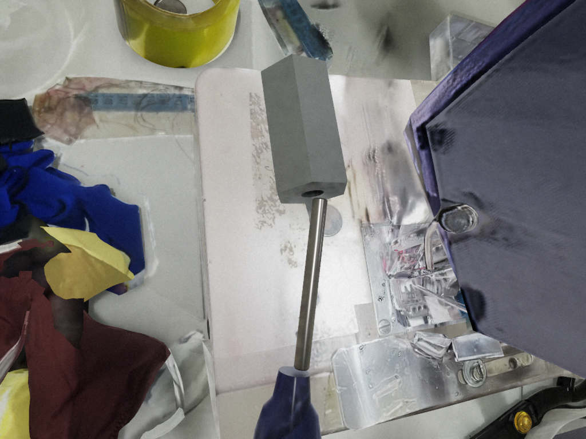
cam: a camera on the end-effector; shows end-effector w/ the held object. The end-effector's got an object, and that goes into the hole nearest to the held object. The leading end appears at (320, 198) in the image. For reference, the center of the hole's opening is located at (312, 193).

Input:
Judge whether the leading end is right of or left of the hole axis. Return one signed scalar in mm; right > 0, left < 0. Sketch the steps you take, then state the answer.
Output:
Leading end at (320, 198), hole at (312, 193)
Gap along the axis ≈ 2.8 mm
Pushed straight in, it lands at (318, 190)
Its miss has a component of 6.9 px right
Scale that way ≈ 3.14 px/mm
Offset = 6.9 / 3.14 = 2.2 mm
Final answer: 2.2

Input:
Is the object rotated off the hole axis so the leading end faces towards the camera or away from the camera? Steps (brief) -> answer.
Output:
If it were straight, the object would be seen about 75° from end-on
It's seen about 82° from end-on
Its back end leans 82 - 75 = 7° away from the camera, so its leading end points towards the camera
Final answer: Towards

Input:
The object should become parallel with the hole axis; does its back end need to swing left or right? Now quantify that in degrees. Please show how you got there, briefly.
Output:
Leading end at (320, 198)
50 mm back along its center line: (303, 361)
If it were straight, that would be at (347, 367)
The difference has a component of 43.3 px left
At about 3.42 px/mm, that's 43.3 / 3.42 = 12.7 mm
Its back end leans asin(12.7 / 50) = 15° that way, so its leading end points right
Final answer: Right, 15°

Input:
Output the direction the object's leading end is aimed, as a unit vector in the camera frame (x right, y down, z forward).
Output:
[0.10, -0.99, 0.08]
